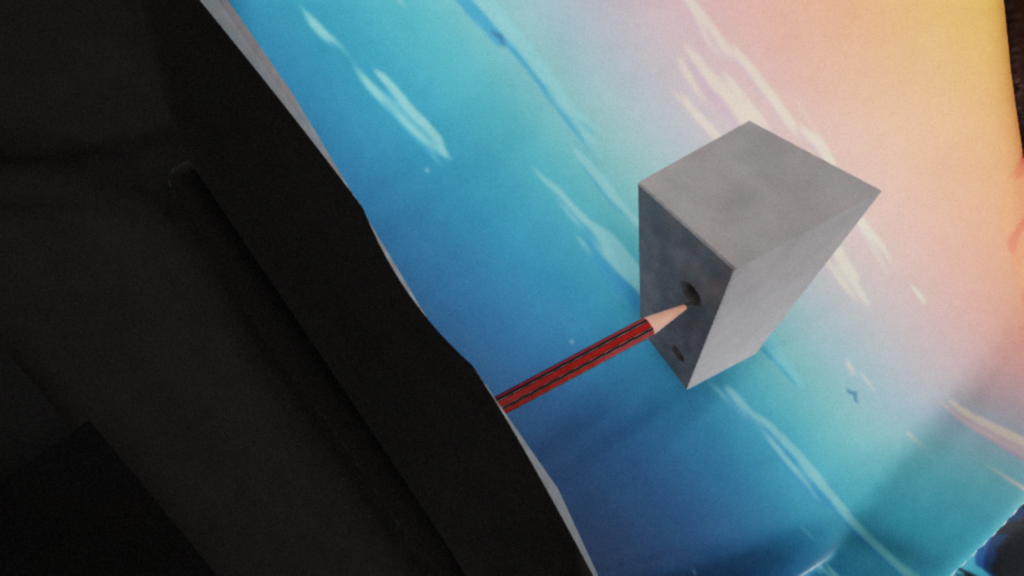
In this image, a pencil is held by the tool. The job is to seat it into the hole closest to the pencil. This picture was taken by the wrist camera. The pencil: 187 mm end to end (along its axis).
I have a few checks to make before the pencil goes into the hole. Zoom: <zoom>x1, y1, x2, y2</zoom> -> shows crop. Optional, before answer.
<zoom>620, 250, 770, 400</zoom>
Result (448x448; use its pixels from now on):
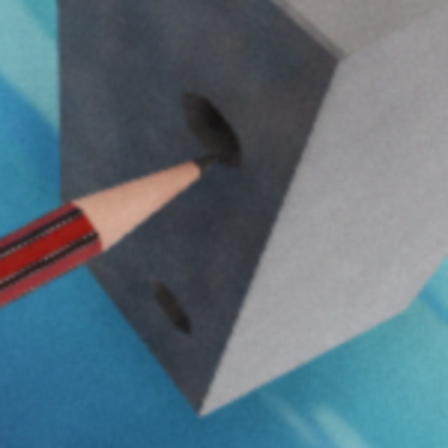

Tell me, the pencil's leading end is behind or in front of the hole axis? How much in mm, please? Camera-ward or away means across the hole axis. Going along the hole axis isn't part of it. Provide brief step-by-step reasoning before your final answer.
Leading end at (225, 152), hole at (210, 130)
Gap along the axis ≈ 1.1 mm
Pushed straight in, it lands at (233, 148)
Its miss has a component of 8.4 px toward the viewer
Scale that way ≈ 3.37 px/mm
Offset = 8.4 / 3.37 = 2.5 mm
Final answer: in front, 2.5 mm

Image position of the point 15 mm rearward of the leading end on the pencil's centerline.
(114, 211)

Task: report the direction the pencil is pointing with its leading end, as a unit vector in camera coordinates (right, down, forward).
[0.88, -0.48, -0.03]

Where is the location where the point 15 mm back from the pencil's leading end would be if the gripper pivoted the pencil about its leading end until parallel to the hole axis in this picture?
(114, 212)
